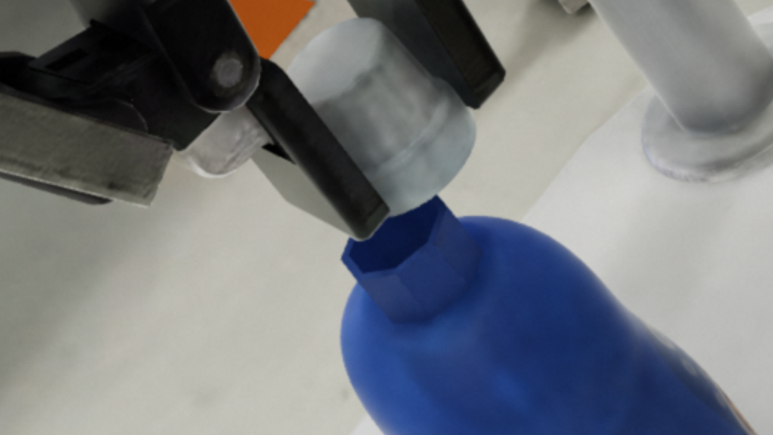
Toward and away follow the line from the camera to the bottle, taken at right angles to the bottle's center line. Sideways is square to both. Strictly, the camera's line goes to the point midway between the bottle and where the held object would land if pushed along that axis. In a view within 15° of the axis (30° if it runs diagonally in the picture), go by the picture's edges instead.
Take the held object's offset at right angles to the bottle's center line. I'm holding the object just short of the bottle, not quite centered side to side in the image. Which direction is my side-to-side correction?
Leftward.
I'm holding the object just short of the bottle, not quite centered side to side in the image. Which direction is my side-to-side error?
Rightward.
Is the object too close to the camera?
No.
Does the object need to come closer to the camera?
Yes.
